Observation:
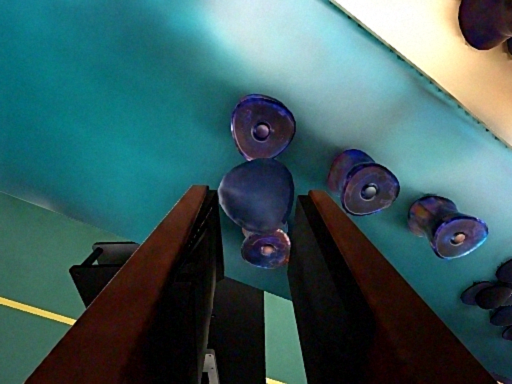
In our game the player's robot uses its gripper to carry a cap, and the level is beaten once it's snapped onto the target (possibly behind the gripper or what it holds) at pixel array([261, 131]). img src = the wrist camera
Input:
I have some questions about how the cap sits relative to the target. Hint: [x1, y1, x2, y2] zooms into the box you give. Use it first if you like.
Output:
[160, 90, 360, 290]
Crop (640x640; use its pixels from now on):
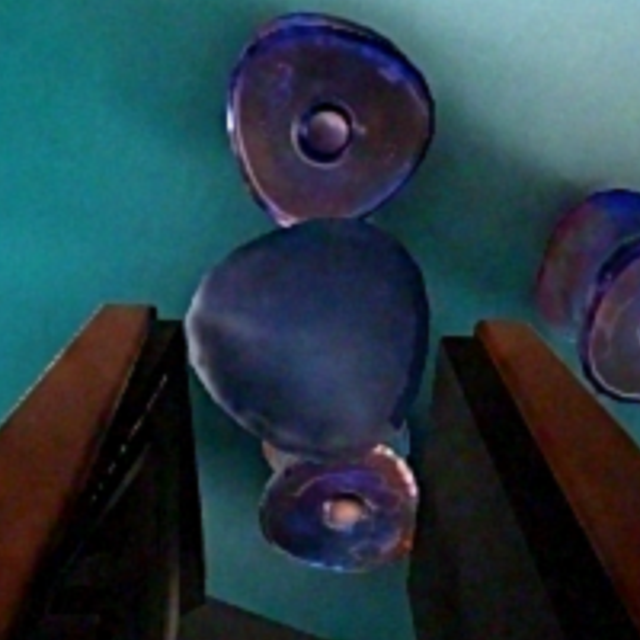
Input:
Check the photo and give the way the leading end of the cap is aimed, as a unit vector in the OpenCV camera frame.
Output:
[-0.04, 0.00, 1.00]
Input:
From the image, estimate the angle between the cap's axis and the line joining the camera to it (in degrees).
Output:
3°
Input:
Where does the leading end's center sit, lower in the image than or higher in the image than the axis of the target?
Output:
Lower
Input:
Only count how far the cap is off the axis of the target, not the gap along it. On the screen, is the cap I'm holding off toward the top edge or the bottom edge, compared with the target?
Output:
bottom
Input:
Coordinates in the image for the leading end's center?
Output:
(314, 336)
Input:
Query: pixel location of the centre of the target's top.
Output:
(326, 132)
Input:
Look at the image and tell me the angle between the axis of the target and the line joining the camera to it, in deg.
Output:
11°
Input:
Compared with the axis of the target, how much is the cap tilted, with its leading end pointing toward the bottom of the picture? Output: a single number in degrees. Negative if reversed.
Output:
25
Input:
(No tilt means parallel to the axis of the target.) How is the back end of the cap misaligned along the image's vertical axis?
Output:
Tilted up
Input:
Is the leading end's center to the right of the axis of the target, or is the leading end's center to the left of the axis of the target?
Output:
Left
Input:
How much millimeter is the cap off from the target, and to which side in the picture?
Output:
2 mm to the left
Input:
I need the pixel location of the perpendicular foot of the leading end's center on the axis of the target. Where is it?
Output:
(336, 204)
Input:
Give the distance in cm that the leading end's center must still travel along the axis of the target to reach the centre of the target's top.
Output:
Unclear when looking along the axis: probably 2.5 to 3.6 cm. A look from the side would settle it.
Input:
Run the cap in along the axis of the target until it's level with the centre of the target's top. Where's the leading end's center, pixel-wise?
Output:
(311, 230)
